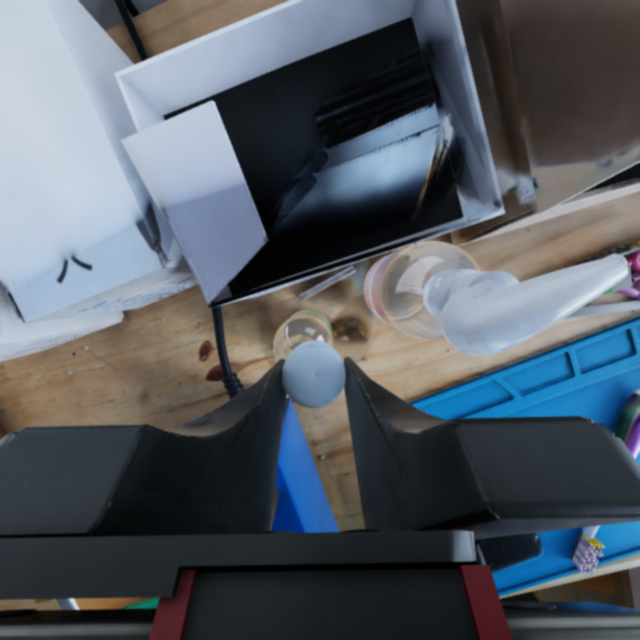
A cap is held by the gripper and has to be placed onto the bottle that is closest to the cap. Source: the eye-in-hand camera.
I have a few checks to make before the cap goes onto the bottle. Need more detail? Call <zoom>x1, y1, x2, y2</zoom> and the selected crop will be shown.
<zoom>210, 280, 370, 440</zoom>
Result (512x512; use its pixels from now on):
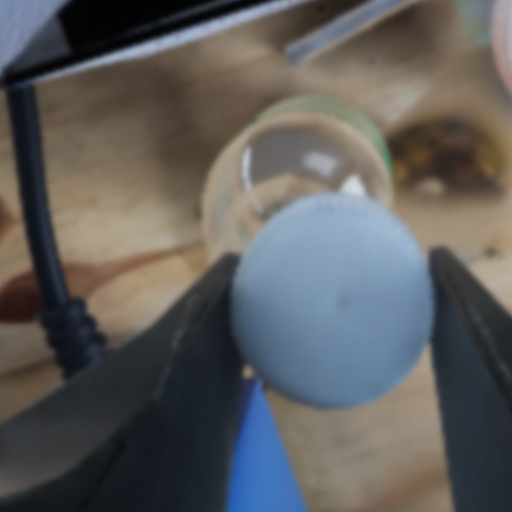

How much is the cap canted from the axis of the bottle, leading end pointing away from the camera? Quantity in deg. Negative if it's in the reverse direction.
7.2

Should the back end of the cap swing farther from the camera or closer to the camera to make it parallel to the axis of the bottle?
Farther

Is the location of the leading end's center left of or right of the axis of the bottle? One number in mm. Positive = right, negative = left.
11

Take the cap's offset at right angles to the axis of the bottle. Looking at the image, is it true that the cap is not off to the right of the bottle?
No

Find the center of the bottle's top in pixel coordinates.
(277, 264)

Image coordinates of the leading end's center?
(334, 281)

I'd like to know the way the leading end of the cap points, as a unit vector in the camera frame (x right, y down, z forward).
[0.00, -0.02, 1.00]

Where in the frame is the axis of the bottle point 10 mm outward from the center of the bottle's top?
(270, 281)

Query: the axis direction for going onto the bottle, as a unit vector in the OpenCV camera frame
[0.02, -0.14, 0.99]

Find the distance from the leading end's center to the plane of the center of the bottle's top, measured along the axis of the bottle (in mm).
6

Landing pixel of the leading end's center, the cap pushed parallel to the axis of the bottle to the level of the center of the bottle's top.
(336, 270)
